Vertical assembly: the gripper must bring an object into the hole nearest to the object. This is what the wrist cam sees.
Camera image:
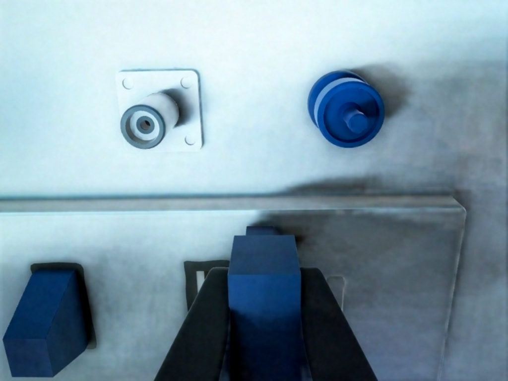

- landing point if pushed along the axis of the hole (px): x=264, y=257

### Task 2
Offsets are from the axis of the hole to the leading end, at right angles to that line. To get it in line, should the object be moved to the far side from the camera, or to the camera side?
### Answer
To the far side from the camera, 13.6 mm.

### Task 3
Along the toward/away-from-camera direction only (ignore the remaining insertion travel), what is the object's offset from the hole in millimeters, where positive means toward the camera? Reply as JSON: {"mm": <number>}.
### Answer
{"mm": 13.6}

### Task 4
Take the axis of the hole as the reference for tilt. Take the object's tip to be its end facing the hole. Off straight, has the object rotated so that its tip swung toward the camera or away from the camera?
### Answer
Away from the camera
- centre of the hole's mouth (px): x=219, y=305
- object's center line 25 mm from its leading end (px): x=264, y=325
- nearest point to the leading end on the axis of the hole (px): x=219, y=308
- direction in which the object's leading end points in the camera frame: [0.02, -0.29, 0.96]
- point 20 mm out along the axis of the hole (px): x=210, y=366
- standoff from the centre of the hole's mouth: 1.4 mm
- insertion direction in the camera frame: [0.02, -0.35, 0.94]

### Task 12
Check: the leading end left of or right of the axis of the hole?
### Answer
right
